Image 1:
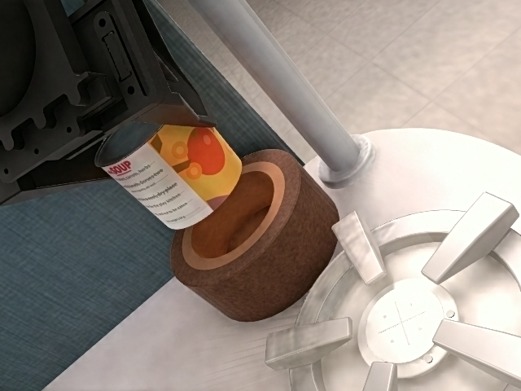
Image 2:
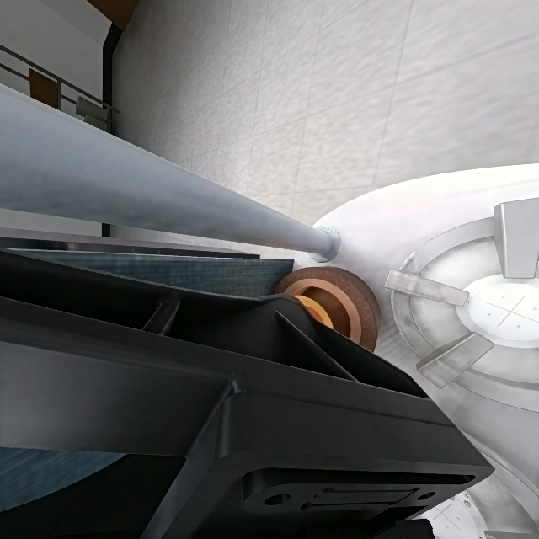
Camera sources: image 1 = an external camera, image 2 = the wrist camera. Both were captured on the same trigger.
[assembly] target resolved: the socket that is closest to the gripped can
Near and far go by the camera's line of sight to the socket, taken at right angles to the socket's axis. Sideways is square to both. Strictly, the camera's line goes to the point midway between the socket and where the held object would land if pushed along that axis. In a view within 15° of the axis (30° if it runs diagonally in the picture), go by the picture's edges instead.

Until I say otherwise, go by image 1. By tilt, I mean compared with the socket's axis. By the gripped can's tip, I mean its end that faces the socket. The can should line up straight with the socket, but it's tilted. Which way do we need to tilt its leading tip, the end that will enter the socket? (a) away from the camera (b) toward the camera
a
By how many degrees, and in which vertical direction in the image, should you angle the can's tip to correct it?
4° up
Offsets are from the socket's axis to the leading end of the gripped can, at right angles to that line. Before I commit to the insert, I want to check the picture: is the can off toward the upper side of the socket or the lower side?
It's off toward the lower side in the picture.
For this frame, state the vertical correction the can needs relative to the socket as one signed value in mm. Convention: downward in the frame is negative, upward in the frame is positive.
+2 mm
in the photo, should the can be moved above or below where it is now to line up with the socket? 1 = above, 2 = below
1
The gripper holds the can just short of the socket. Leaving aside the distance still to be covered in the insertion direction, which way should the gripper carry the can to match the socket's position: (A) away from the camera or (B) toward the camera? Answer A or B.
B
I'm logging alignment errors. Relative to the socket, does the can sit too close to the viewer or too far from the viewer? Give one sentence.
It sits too far from the viewer.
